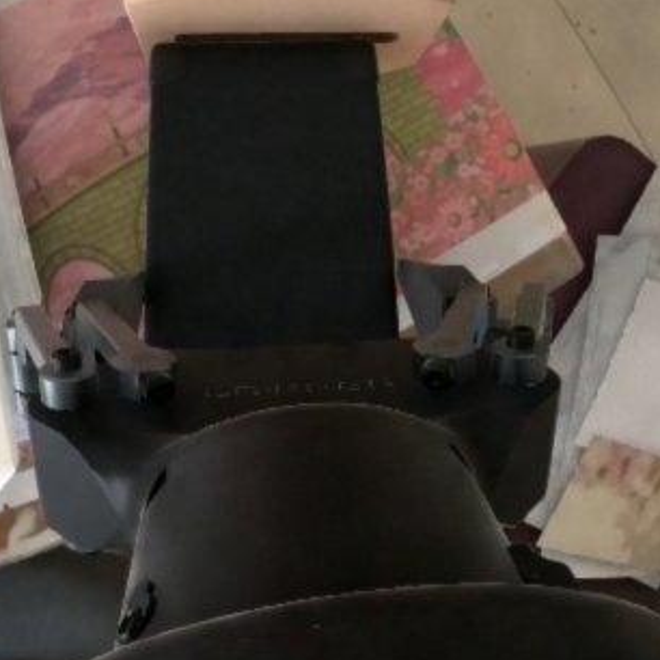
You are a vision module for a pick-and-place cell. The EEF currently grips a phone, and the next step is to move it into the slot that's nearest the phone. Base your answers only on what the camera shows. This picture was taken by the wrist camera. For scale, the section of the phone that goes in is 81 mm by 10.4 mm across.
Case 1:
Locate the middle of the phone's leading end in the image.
(262, 42)

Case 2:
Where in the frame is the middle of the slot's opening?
(287, 38)

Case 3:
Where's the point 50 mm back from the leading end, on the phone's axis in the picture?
(267, 174)

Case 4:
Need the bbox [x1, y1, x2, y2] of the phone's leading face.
[152, 34, 372, 50]

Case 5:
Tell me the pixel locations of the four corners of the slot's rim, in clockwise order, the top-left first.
(172, 33), (402, 32), (396, 43), (175, 44)

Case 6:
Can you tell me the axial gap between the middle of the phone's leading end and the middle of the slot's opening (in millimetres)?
2 mm

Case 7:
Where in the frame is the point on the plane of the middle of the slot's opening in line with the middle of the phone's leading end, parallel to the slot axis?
(262, 38)

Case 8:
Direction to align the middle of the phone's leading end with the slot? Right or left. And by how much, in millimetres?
right, 9 mm

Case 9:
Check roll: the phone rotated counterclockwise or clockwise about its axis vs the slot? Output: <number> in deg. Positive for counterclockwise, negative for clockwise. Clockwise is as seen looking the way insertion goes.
-1

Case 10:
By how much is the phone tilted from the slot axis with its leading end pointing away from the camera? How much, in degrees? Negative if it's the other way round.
9

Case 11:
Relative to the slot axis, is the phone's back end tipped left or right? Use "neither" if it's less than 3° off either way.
neither

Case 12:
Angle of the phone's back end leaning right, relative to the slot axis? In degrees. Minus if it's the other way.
1
